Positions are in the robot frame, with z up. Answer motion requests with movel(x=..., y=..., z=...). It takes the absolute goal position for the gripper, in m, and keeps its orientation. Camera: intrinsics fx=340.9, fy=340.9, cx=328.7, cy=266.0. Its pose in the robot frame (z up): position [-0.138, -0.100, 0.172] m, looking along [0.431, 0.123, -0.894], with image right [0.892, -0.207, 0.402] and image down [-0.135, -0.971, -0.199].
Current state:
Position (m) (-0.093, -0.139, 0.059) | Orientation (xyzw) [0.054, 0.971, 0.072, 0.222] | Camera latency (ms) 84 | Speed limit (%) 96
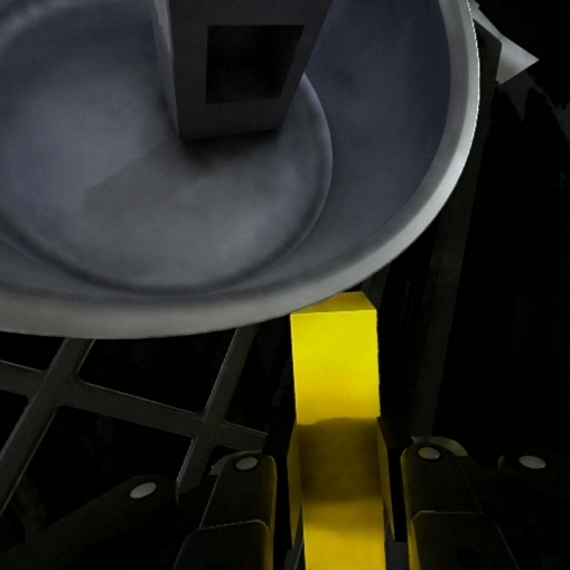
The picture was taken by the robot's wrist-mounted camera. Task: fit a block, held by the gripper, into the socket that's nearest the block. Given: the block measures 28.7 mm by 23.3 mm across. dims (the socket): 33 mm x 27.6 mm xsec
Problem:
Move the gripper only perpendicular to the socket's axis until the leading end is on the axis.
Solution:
movel(x=-0.094, y=-0.139, z=0.062)
